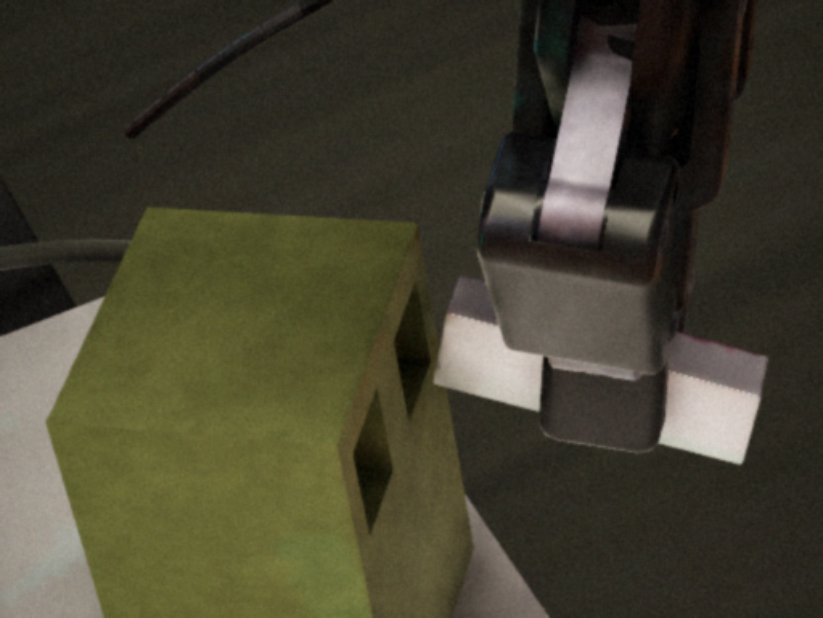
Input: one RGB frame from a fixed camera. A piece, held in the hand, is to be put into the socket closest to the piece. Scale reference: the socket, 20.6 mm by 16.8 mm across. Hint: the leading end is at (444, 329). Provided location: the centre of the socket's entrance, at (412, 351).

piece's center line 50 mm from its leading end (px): (710, 398)
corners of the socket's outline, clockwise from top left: (416, 278), (430, 361), (409, 423), (393, 340)
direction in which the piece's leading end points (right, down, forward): [-0.96, -0.25, 0.08]
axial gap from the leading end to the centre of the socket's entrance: 5.2 mm
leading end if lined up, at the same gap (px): (440, 353)
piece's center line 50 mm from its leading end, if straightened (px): (715, 347)
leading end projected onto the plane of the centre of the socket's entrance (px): (417, 327)
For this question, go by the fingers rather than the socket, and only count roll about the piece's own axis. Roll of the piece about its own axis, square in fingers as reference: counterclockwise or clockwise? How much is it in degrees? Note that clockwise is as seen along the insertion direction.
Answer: clockwise, 8.0°
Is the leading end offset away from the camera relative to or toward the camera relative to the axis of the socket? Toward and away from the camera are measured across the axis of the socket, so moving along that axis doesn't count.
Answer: away
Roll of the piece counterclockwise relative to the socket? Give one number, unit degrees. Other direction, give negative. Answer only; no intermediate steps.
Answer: -8.7
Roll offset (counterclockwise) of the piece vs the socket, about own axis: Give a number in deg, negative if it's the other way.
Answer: -8.7
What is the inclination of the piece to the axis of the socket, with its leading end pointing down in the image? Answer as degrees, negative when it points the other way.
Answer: -10.7
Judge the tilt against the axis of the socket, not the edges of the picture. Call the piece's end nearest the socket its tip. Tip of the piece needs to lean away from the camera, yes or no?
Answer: Yes
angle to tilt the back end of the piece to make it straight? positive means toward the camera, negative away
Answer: +10.8°
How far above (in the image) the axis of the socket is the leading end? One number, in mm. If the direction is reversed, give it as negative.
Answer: 4.4
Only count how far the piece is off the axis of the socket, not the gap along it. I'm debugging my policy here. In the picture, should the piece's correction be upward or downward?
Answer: Downward
